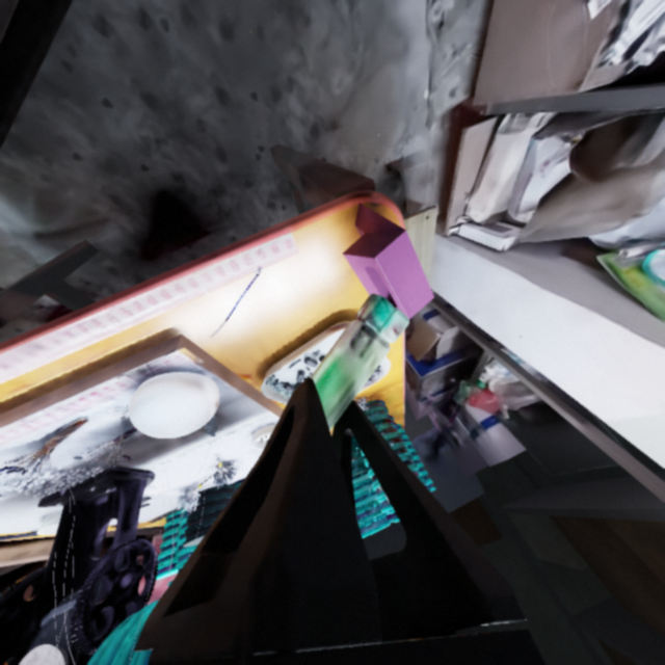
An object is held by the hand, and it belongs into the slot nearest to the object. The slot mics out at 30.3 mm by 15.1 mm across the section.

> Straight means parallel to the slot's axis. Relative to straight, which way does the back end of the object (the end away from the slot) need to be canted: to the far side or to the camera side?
Camera side
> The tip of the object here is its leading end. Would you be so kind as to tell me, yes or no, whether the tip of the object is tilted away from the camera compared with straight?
No
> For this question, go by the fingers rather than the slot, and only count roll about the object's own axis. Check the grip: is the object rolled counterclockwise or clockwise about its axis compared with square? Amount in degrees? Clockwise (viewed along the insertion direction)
Clockwise, 7 degrees
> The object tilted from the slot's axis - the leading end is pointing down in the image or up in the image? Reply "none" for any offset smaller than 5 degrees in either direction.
Up
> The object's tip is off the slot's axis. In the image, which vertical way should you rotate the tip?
Down
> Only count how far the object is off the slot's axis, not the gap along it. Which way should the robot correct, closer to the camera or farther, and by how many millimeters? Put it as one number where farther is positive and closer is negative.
+12.4 mm
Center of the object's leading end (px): (393,305)
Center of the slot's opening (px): (381,287)
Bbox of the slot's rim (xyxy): [362, 265, 399, 309]
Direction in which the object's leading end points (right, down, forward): [0.58, -0.81, -0.06]
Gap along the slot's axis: 5.5 mm
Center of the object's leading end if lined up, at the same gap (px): (374,294)
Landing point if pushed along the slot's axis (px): (401,298)
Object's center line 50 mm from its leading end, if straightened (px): (322,367)
